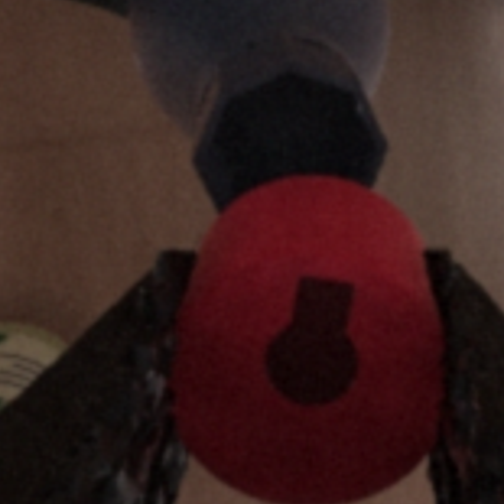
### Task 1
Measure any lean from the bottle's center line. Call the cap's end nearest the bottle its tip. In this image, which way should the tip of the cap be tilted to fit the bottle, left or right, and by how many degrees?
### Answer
Left, 8.9 degrees
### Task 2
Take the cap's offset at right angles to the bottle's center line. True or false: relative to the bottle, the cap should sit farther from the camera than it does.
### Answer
False
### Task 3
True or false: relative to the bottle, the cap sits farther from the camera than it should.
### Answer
True
